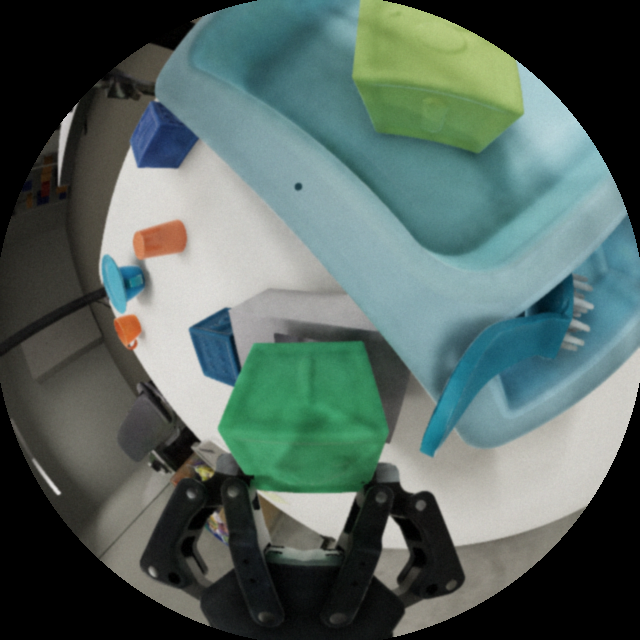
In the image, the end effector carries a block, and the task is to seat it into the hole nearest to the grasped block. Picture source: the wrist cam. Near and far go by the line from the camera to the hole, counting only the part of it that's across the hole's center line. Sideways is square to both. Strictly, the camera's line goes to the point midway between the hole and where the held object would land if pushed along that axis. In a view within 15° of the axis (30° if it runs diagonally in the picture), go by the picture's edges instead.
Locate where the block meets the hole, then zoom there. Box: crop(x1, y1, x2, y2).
crop(150, 260, 440, 550)
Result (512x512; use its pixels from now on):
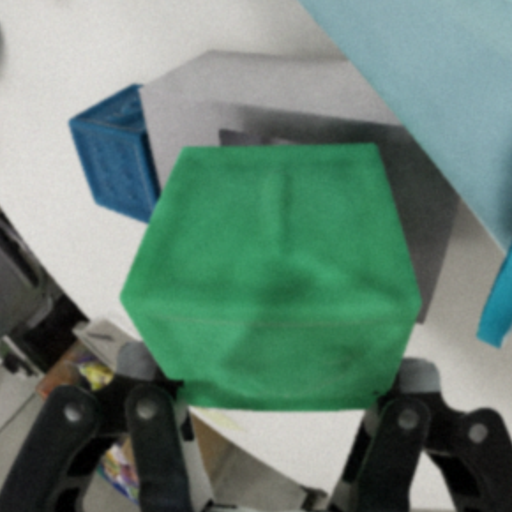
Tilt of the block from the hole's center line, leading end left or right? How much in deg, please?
20° left
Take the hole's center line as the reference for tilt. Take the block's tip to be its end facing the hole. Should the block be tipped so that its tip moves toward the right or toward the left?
Its tip should move toward the right.
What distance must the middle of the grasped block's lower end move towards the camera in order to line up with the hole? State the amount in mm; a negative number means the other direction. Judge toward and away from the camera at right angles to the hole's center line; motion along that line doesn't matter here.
-13.0
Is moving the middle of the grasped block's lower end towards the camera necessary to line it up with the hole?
No
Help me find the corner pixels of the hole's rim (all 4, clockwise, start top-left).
[217, 127], [370, 153], [360, 271], [235, 239]
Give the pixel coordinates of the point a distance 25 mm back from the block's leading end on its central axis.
[279, 279]
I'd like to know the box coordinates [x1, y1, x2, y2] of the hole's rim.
[217, 127, 370, 271]
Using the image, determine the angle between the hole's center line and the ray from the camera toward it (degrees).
45
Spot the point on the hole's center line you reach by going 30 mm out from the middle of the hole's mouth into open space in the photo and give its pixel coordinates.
[255, 260]
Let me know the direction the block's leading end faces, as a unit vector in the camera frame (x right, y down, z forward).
[0.00, -0.45, 0.89]
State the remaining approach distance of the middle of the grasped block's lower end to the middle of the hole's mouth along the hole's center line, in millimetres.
19.5 mm
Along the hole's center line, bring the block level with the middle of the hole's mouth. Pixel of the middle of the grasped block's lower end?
[305, 181]
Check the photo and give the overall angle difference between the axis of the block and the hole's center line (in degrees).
21
